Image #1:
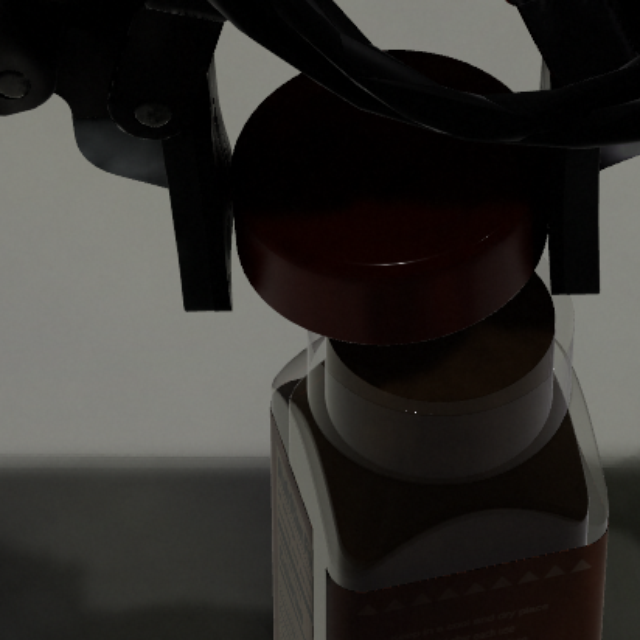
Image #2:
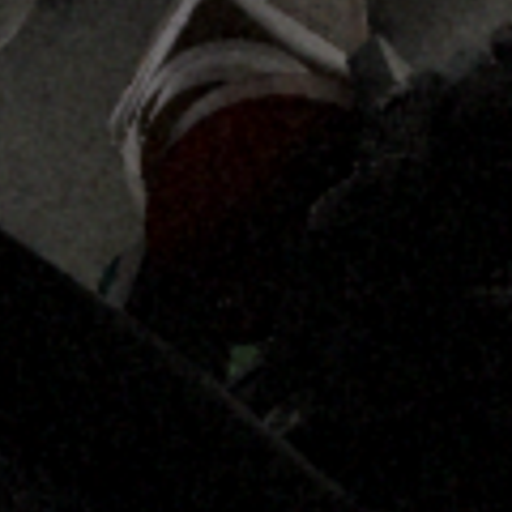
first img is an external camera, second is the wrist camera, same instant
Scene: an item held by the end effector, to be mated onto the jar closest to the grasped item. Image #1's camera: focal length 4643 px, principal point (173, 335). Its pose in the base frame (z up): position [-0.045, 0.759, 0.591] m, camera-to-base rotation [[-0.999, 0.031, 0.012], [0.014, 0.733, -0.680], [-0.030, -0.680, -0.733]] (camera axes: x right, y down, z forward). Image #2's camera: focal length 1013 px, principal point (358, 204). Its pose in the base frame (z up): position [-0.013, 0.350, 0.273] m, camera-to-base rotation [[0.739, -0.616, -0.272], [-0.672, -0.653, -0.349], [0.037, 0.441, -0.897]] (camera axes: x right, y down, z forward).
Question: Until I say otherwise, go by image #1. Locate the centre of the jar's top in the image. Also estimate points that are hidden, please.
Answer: (440, 316)

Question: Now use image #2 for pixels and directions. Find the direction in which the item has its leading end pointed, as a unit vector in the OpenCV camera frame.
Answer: [-0.05, -0.38, 0.92]

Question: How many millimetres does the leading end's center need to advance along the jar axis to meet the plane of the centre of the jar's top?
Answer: 11 mm

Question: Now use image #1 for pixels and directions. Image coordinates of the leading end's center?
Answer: (391, 228)

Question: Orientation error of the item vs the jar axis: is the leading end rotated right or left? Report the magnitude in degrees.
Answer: Right, 3.2°

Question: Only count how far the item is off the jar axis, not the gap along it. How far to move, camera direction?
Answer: 7 mm toward the camera.

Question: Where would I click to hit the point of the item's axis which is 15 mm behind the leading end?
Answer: (386, 157)

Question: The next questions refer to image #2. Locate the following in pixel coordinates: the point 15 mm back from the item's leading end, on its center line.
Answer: (282, 232)

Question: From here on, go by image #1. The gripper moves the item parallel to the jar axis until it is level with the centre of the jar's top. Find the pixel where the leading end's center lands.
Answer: (391, 280)

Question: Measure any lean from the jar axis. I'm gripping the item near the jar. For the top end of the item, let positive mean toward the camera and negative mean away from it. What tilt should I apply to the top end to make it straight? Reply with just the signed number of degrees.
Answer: -2.4

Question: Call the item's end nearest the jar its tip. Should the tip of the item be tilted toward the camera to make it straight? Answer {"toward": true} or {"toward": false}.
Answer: {"toward": true}

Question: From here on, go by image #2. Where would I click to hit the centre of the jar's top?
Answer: (230, 167)

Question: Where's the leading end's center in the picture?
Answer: (283, 196)

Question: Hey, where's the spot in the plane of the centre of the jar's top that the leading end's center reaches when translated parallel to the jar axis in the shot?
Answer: (285, 171)

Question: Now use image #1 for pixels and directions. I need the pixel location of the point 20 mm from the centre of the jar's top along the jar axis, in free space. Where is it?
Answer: (442, 218)

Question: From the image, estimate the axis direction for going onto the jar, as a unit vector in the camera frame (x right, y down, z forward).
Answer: [0.03, 0.68, 0.73]
